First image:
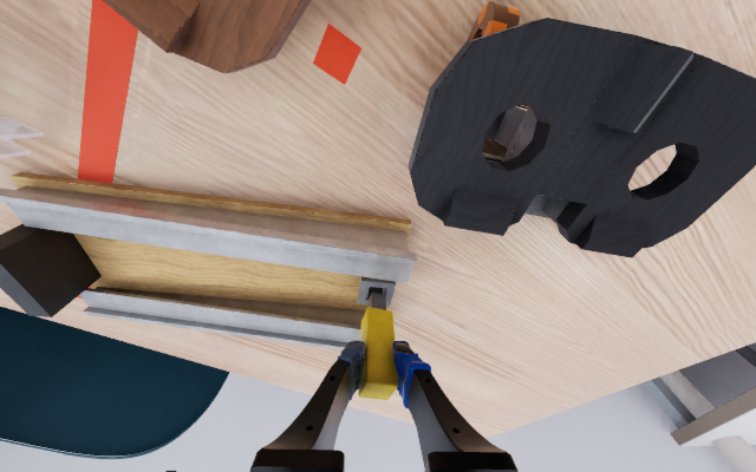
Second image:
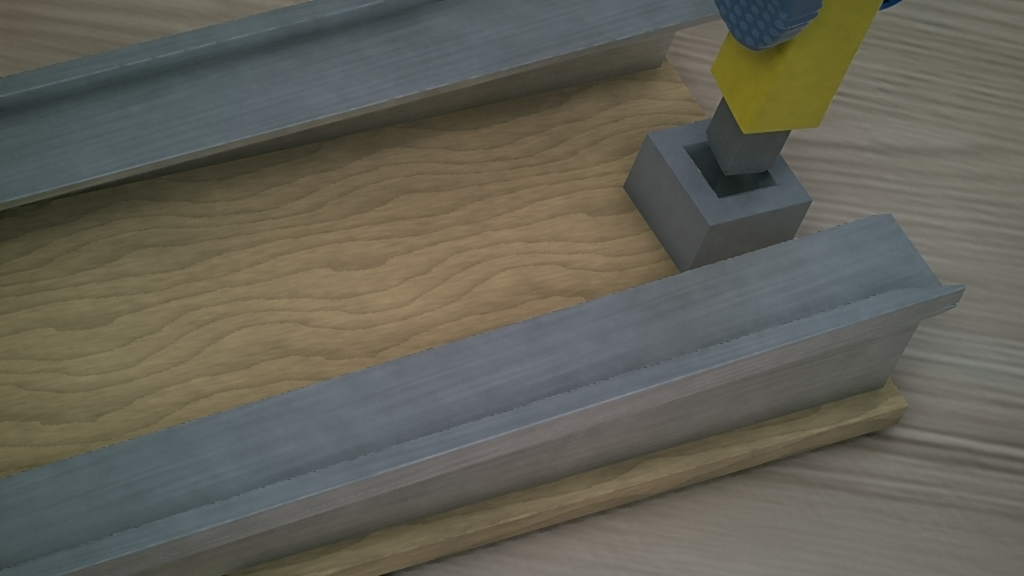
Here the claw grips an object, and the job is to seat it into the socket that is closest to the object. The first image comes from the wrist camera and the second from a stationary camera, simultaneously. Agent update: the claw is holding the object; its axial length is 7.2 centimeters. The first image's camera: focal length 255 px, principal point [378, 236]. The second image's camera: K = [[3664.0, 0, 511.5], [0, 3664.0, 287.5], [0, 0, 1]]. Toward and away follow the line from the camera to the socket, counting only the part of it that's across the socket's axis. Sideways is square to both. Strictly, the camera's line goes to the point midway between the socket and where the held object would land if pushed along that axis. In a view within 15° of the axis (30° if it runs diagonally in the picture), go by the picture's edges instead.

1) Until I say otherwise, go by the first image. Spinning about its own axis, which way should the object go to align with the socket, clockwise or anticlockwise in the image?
It should go anticlockwise.
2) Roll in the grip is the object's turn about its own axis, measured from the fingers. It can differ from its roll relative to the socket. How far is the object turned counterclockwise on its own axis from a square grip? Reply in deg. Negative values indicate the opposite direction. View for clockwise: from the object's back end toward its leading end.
-14
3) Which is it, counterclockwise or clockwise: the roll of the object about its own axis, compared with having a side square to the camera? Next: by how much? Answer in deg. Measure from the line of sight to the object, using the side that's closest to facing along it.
Can't tell exactly from this view: somewhere between 35° clockwise and 6° clockwise. A closer look or another angle would help.
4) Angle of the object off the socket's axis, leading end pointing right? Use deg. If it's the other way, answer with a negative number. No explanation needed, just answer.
0
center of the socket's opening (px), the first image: [376, 294]
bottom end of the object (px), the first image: [376, 297]
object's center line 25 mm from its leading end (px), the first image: [376, 323]
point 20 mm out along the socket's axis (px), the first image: [376, 314]
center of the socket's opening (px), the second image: [730, 166]
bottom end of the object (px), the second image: [735, 157]
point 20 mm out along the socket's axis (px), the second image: [759, 104]
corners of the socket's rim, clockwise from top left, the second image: [685, 147], [740, 134], [775, 184], [719, 197]
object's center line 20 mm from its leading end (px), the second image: [765, 95]
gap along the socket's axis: 2.8 mm
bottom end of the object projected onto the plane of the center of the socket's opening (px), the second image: [731, 166]
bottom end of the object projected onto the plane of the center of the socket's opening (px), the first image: [376, 294]
